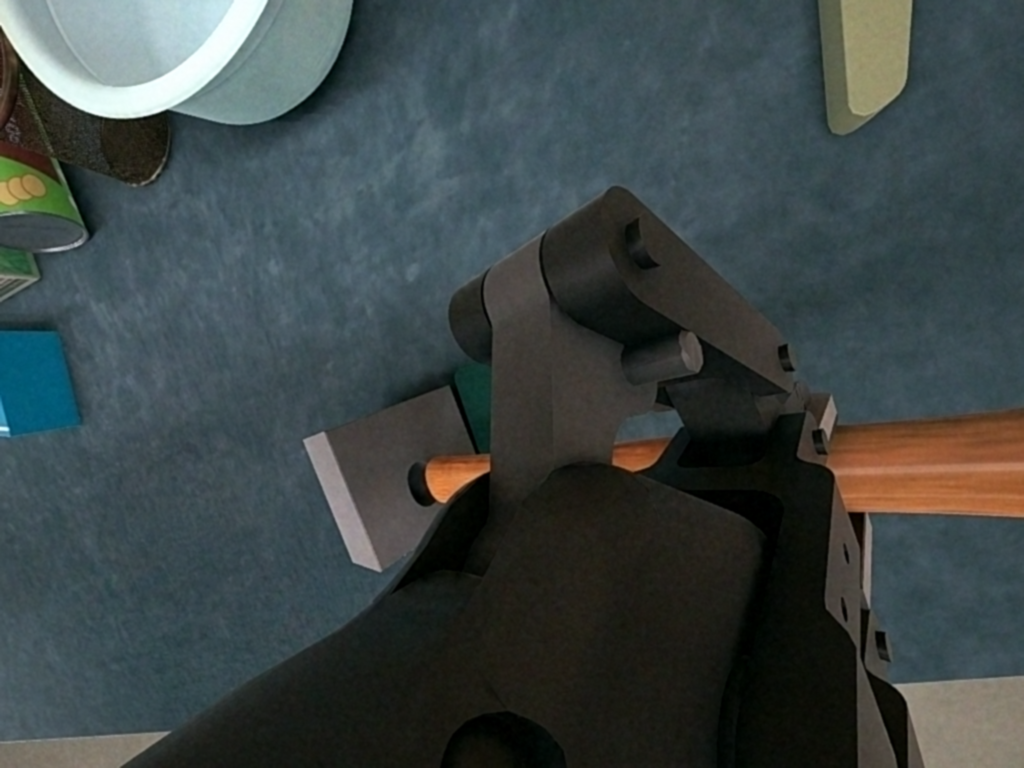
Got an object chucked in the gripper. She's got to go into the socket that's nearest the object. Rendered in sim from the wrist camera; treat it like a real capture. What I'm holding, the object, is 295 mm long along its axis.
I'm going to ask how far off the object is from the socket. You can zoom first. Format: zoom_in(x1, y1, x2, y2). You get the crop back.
zoom_in(380, 440, 490, 550)
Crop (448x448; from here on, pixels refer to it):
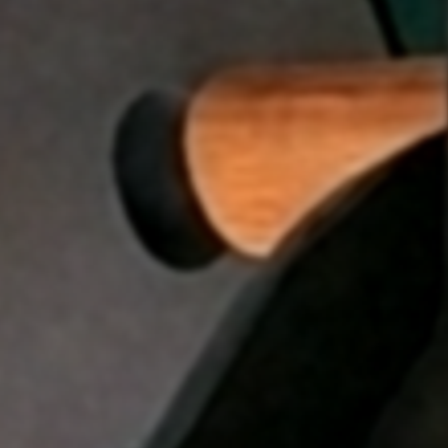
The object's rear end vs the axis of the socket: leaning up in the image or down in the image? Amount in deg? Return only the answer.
down, 0.5°
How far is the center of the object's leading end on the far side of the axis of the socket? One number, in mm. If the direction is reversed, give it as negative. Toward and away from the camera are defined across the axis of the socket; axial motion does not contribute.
2.5
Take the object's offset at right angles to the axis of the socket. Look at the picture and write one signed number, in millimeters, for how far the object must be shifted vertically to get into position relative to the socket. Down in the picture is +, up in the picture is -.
+2.2 mm
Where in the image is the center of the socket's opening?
(179, 178)
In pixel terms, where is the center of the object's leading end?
(244, 160)
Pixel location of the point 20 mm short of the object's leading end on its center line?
(319, 157)
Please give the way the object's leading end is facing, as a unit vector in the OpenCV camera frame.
[-0.67, 0.20, 0.71]
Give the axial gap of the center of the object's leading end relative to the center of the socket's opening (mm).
15.5 mm
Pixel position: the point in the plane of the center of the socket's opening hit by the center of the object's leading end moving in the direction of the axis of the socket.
(193, 163)
